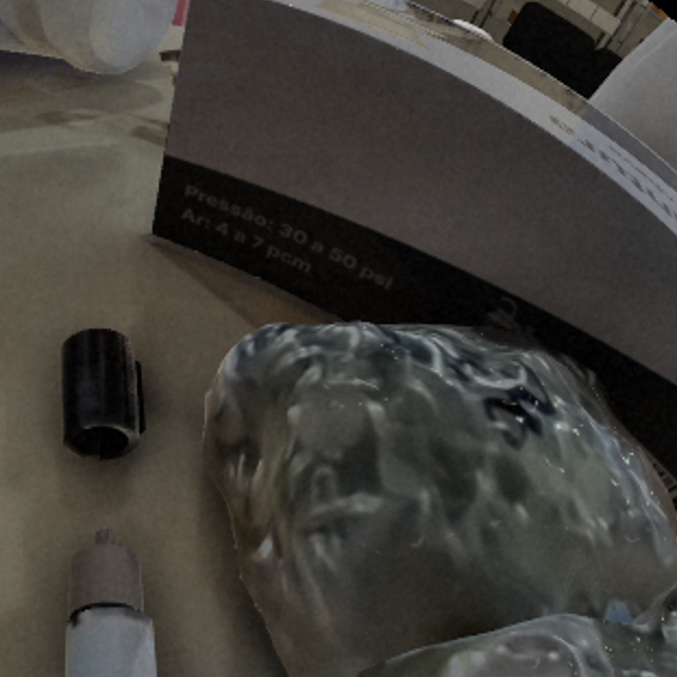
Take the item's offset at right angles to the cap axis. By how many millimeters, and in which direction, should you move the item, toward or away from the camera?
2.7 mm away from the camera

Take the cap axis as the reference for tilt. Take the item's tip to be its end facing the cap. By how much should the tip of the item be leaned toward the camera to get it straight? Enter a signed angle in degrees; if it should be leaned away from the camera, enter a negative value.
10°

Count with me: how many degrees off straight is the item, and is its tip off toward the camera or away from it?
10 degrees, away from the camera.
